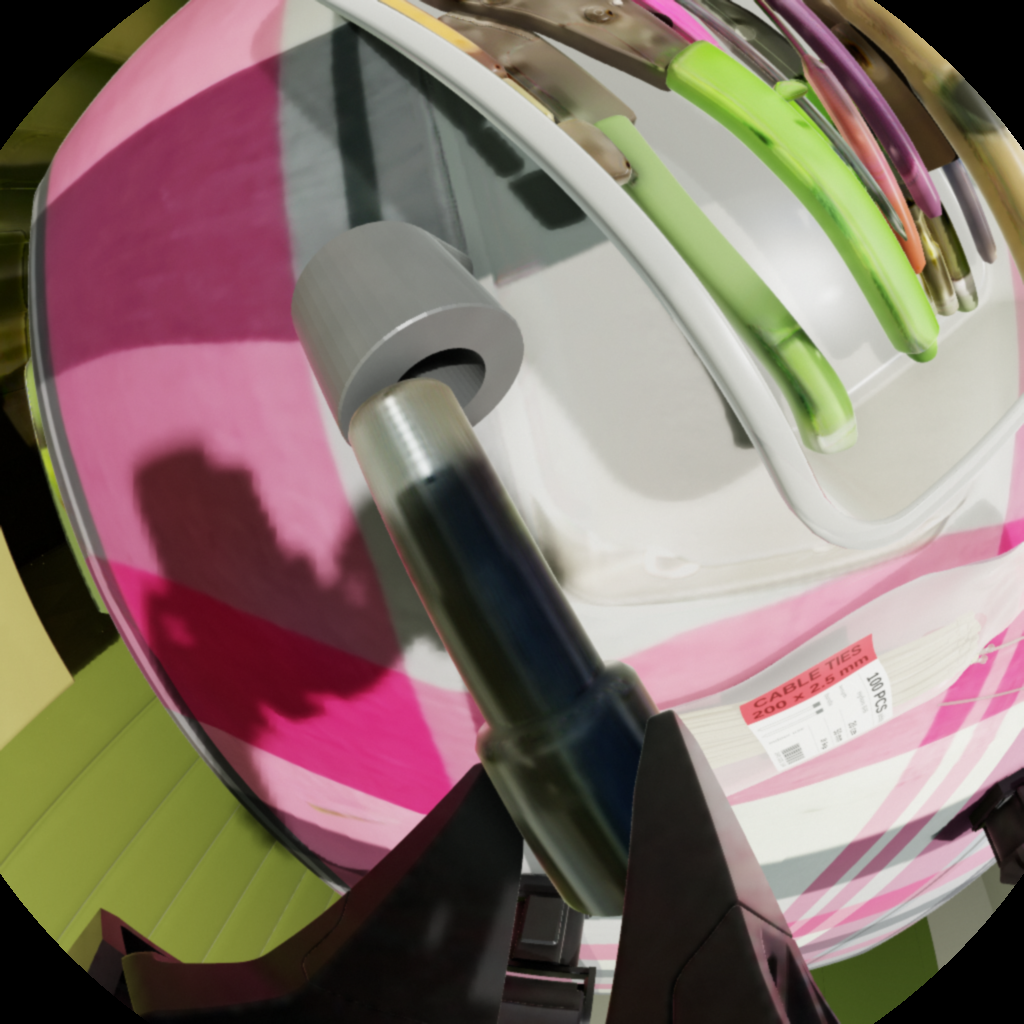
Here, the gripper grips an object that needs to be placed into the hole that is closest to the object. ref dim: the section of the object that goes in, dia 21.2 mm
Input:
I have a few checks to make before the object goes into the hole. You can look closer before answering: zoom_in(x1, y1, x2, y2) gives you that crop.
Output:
zoom_in(130, 230, 660, 760)
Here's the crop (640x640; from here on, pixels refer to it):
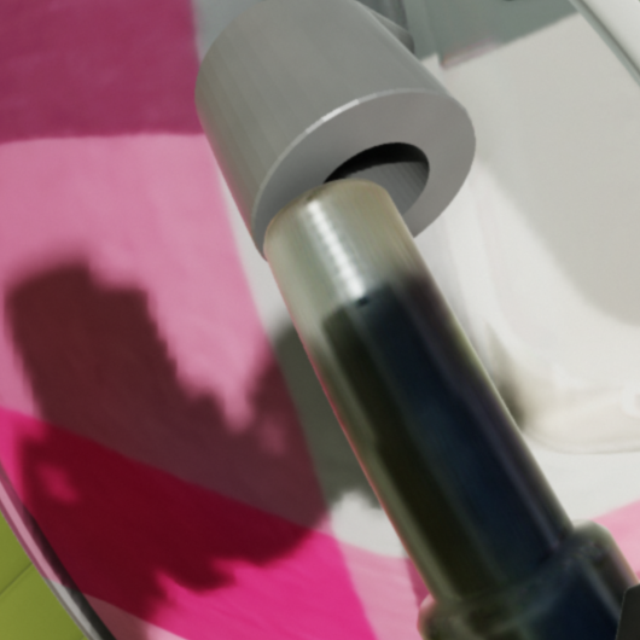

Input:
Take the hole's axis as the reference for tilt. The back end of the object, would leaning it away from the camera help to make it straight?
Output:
No

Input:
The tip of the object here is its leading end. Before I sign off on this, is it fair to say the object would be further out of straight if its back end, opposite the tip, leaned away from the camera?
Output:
Yes

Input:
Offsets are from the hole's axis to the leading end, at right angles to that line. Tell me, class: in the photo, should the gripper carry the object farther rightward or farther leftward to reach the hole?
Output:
It should carry it farther rightward.

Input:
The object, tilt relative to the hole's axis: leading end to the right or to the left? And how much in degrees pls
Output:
Right, 5 degrees

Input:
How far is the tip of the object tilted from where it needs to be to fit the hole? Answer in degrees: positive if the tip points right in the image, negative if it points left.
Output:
+5°

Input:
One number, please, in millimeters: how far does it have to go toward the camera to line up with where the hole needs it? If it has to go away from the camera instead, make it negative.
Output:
-5.5 mm

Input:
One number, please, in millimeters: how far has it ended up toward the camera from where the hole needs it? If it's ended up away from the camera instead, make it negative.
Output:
+5.5 mm
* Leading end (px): (323, 219)
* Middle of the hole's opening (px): (372, 194)
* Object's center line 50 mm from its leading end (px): (479, 523)
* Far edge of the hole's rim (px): (388, 225)
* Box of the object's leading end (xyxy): [260, 174, 385, 258]
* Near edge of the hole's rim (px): (351, 157)
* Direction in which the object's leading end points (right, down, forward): [-0.47, -0.87, 0.17]
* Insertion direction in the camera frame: [-0.53, -0.79, 0.30]
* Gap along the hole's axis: 2.9 mm
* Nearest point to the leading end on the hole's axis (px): (380, 206)
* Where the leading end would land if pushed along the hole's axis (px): (316, 206)
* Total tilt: 9 degrees
